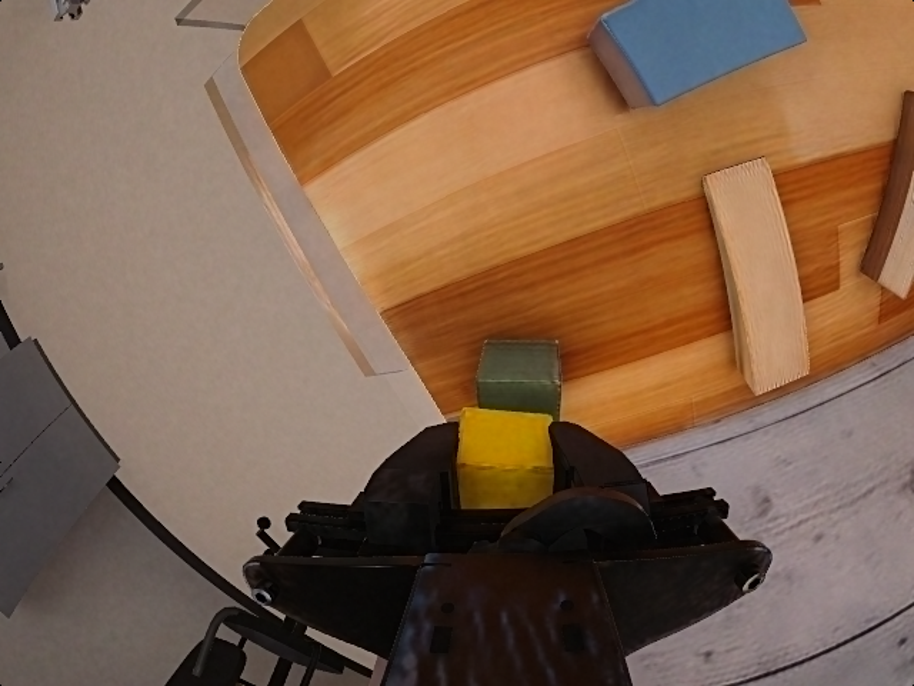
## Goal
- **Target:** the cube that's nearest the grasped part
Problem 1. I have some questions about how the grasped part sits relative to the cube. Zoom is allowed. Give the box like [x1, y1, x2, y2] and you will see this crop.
[360, 290, 630, 560]
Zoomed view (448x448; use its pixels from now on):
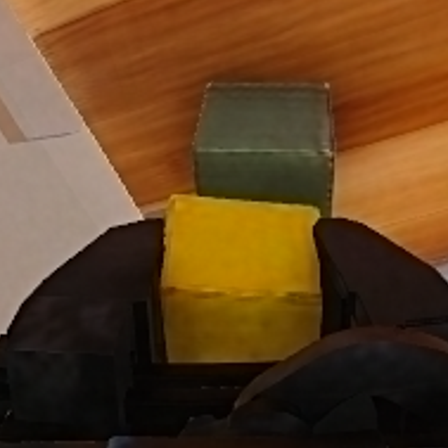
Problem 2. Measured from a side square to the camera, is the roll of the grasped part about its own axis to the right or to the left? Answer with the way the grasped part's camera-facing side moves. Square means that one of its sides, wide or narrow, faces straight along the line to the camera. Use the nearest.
right
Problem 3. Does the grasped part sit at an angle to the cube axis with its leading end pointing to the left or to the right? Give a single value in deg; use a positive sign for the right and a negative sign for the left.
-5
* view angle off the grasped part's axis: 36°
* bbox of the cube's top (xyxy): [189, 150, 336, 254]
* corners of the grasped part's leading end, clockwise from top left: [169, 190], [319, 203], [294, 316], [159, 306]
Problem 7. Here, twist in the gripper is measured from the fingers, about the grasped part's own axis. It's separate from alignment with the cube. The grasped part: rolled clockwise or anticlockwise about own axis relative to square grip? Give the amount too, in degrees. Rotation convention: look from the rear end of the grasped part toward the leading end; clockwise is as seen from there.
9° clockwise
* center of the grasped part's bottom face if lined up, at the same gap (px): [259, 257]
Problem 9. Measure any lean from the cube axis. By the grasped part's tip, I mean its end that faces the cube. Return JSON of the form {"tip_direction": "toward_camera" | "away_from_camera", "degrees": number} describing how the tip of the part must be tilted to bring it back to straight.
{"tip_direction": "toward_camera", "degrees": 9}
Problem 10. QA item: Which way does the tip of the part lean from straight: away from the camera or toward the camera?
The tip leans 9° away from the camera.
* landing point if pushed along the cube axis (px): [242, 207]
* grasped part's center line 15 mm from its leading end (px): [237, 307]
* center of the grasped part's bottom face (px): [236, 258]
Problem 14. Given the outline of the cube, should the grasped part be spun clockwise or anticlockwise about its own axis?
anticlockwise
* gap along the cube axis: 16.0 mm
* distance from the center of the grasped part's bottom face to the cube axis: 4.8 mm
